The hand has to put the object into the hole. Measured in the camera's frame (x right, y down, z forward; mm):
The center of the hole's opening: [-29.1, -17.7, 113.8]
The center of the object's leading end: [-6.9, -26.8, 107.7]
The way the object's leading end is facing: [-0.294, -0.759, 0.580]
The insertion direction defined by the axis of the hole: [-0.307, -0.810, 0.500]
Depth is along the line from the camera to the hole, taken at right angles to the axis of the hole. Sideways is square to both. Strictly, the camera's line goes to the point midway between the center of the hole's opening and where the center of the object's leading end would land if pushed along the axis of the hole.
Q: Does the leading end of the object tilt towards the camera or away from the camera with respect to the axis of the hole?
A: away

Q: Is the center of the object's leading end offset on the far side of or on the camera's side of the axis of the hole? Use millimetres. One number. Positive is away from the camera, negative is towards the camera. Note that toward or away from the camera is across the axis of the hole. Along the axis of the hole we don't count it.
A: -8.2

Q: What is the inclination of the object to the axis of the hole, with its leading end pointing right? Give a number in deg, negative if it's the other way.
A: 0.3

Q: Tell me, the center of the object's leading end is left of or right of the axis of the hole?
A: right
